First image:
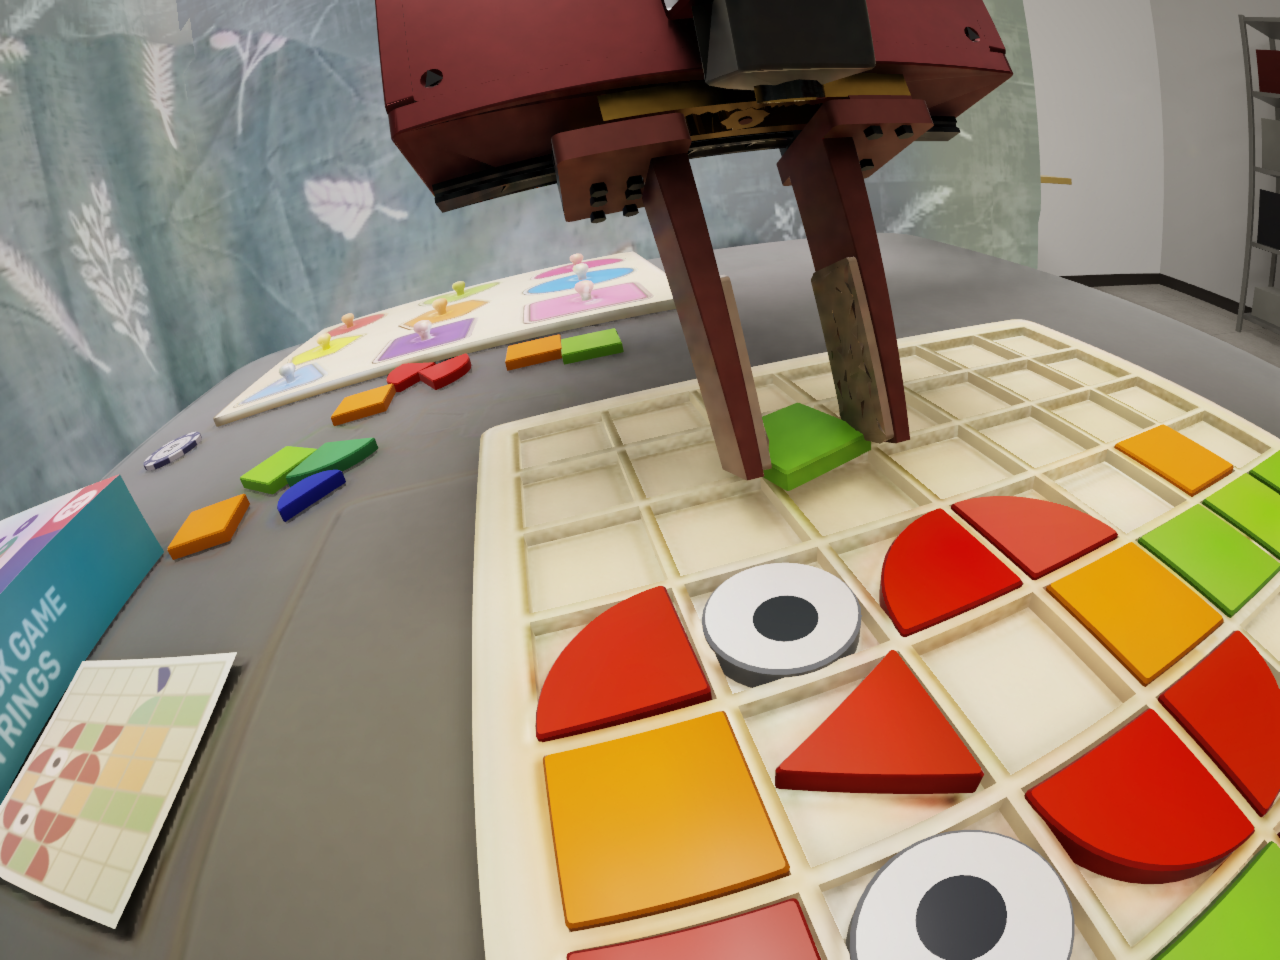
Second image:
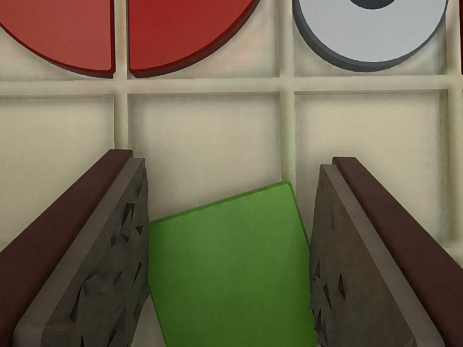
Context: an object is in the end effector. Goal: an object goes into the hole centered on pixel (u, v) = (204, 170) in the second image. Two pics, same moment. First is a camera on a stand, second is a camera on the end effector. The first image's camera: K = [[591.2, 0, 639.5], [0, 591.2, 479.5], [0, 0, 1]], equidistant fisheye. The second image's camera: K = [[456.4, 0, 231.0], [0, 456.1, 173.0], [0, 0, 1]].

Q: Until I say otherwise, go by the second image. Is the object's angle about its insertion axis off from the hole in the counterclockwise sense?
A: Yes.

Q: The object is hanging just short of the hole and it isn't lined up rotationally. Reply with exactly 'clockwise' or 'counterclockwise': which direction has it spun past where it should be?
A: counterclockwise

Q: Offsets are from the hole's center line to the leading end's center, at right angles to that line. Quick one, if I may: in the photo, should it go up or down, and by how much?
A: Up, 17.8 mm

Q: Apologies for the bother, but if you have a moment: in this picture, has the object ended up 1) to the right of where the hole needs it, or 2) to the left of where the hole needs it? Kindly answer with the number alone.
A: 1

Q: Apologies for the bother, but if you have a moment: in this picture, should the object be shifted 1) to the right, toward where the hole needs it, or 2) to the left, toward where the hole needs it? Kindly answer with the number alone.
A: 2

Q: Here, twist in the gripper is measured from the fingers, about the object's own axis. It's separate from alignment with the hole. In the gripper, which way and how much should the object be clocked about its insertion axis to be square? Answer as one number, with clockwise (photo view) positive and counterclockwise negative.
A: 19°

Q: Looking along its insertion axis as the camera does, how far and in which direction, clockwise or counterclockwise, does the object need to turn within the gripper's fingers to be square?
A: It needs to turn 19° clockwise in the fingers.
